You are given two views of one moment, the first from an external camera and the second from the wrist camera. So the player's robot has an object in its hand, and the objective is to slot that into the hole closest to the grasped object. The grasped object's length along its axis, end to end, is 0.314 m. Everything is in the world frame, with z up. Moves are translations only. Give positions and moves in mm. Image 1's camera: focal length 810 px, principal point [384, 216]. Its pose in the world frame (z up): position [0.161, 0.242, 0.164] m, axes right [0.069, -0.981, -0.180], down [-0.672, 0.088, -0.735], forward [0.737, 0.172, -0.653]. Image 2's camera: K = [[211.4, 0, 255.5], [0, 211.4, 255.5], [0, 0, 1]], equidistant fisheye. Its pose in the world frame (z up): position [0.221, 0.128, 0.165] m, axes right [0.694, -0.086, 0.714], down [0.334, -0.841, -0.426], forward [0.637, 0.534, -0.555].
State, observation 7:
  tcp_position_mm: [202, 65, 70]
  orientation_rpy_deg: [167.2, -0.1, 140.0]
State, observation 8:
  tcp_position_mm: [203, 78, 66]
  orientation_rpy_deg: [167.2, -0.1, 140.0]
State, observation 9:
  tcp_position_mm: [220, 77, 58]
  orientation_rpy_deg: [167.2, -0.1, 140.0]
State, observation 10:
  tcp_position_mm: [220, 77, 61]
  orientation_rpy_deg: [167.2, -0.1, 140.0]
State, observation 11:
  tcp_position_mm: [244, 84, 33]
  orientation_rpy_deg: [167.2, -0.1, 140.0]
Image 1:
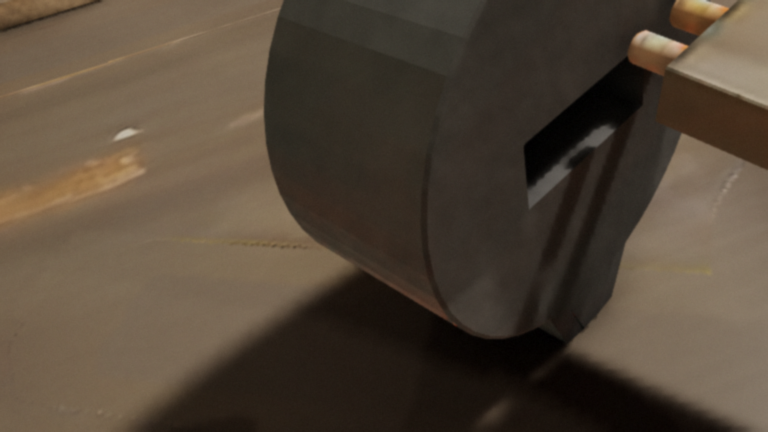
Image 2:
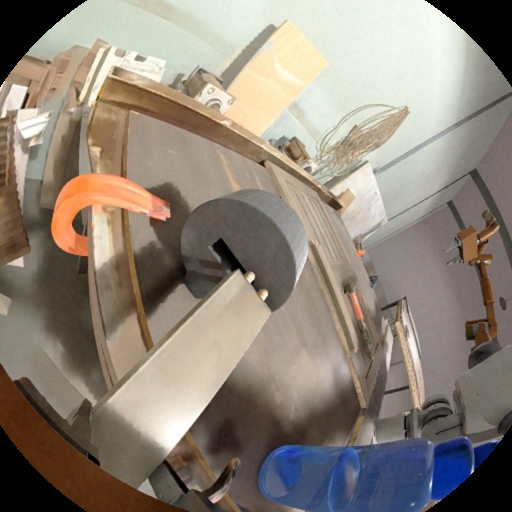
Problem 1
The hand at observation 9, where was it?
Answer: [220, 77, 58]

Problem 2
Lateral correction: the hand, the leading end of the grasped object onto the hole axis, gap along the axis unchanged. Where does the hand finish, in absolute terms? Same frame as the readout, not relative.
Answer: [224, 101, 19]
